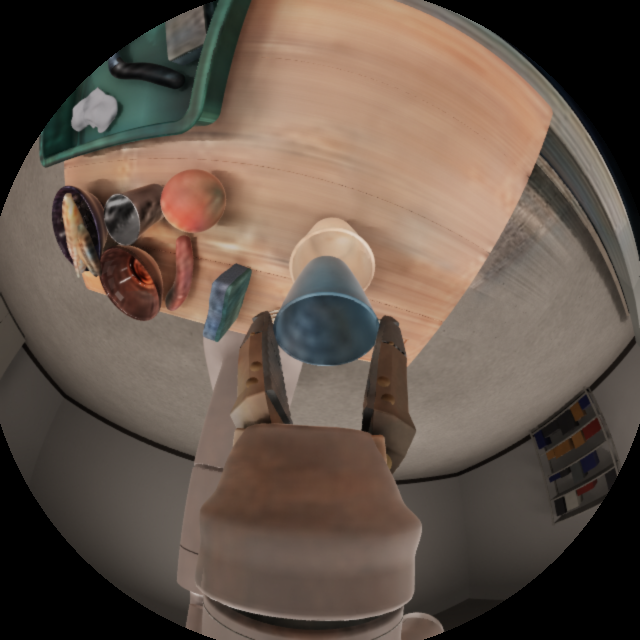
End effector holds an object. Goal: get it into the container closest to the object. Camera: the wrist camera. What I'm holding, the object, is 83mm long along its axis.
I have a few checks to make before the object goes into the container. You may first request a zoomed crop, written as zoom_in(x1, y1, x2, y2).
zoom_in(250, 200, 410, 360)
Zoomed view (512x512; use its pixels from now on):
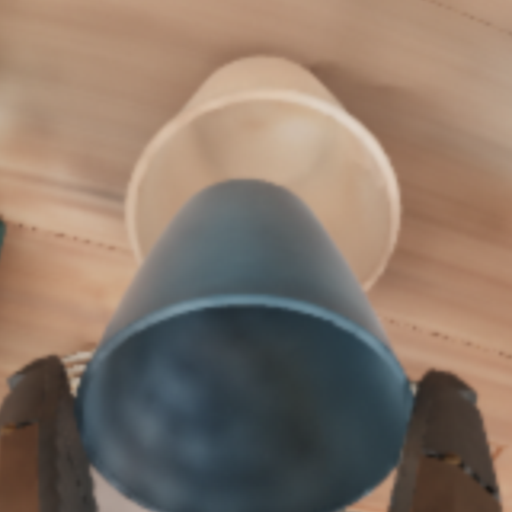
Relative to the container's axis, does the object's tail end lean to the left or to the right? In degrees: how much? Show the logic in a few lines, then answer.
Leading end at [245, 242]
50 mm back along its center line: [244, 343]
If it were straight, that would be at [243, 336]
The difference has a component of 1.4 px to the right
At about 3.74 px/mm, that's 1.4 / 3.74 = 0.4 mm
Its tail end leans asin(0.4 / 50) = 0° that way
Answer: 0 deg
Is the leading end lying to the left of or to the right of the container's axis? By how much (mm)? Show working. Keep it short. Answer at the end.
Leading end at [245, 242], container at [263, 223]
Gap along the axis ≈ 3.0 mm
Pushed straight in, it lands at [245, 237]
Its miss has a component of 17.7 px to the left
Scale that way ≈ 3.11 px/mm
Offset = 17.7 / 3.11 = 5.7 mm
Answer: 5.7 mm left
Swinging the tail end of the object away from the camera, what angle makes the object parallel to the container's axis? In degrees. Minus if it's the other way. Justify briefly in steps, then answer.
Leading end at [245, 242]
50 mm back along its center line: [244, 343]
If it were straight, that would be at [243, 336]
The difference has a component of 7.7 px further from the camera
At about 2.96 px/mm, that's 7.7 / 2.96 = 2.6 mm
Its tail end leans asin(2.6 / 50) = 3° that way, so its leading end points nearer to the camera
Answer: -3
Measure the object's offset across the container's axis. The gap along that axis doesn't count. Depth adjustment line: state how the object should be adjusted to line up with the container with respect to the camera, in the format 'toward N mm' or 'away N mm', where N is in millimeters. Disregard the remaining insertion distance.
toward 5.1 mm
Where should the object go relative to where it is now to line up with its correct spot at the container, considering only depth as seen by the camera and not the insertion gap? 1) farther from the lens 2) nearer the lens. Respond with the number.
2
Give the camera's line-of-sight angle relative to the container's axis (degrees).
29
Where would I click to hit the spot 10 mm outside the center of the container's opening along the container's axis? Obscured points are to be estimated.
[263, 239]
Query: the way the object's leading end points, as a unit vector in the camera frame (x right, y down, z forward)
[0.03, -0.69, 0.72]
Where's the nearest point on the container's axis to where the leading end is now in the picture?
[263, 228]
